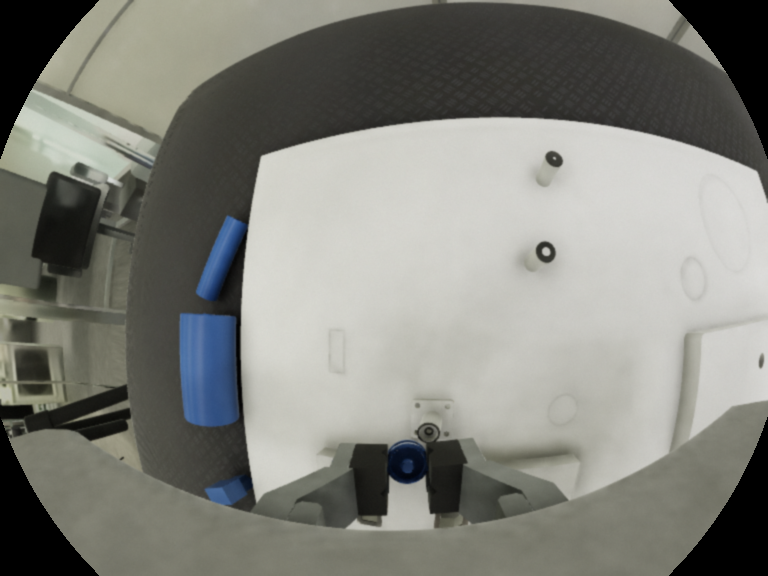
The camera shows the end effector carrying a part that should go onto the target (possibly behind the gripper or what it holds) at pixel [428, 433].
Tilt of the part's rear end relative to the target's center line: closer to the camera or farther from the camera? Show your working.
Leading end at [406, 458]
20 mm back along its center line: [407, 466]
If it were straight, that would be at [394, 487]
The difference has a component of 21.3 px closer to the camera
At about 2.72 px/mm, that's 21.3 / 2.72 = 7.8 mm
Its rear end leans asin(7.8 / 20) = 23° that way, so its leading end points farther from the camera
Final answer: Closer

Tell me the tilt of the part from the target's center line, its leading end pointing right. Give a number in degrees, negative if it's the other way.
-4

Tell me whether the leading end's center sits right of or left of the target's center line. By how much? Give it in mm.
Left, 4.3 mm

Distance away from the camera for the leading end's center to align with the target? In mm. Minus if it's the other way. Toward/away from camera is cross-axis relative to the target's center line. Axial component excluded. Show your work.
Leading end at [406, 458], target at [428, 433]
Gap along the axis ≈ 4.6 mm
Pushed straight on, it lands at [409, 453]
Its miss has a component of 24.4 px farther from the camera
Scale that way ≈ 2.38 px/mm
Offset = 24.4 / 2.38 = 10.3 mm
Final answer: -10.3

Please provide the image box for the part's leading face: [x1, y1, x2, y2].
[386, 439, 427, 477]

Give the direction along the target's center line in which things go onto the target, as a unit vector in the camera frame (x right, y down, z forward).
[0.25, 0.12, 0.96]

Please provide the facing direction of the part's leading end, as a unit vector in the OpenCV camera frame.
[0.06, 0.47, 0.88]
